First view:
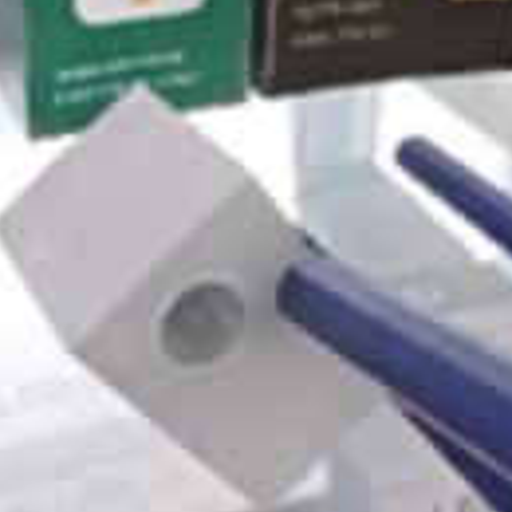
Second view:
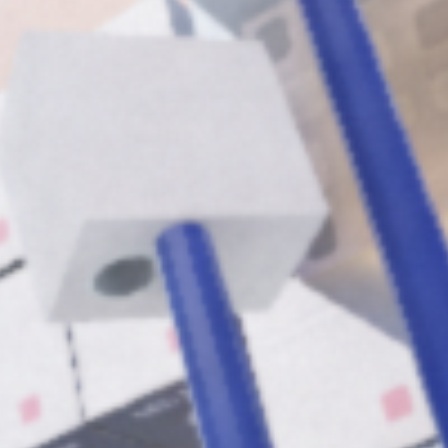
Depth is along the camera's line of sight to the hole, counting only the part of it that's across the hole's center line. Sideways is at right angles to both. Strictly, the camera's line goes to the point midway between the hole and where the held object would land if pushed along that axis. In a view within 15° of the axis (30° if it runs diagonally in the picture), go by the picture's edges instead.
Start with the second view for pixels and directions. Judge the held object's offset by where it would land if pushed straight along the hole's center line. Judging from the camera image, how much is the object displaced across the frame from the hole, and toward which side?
9.0 mm toward the right
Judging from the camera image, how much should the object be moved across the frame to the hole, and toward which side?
9.0 mm toward the left
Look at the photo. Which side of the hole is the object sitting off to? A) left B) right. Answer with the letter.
B
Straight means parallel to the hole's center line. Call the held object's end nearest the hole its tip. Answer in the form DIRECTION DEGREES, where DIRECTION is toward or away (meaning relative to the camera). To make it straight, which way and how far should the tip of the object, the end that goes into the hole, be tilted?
toward 8
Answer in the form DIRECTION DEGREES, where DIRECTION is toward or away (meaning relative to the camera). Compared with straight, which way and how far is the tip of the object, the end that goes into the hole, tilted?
away 8
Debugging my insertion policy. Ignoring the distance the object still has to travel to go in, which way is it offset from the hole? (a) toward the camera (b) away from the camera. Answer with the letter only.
a
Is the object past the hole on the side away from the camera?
No
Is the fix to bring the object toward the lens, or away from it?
Away from the lens, 6.6 mm.
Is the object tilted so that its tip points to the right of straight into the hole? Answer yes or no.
yes
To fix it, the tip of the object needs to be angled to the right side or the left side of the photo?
It needs to be angled to the left side.
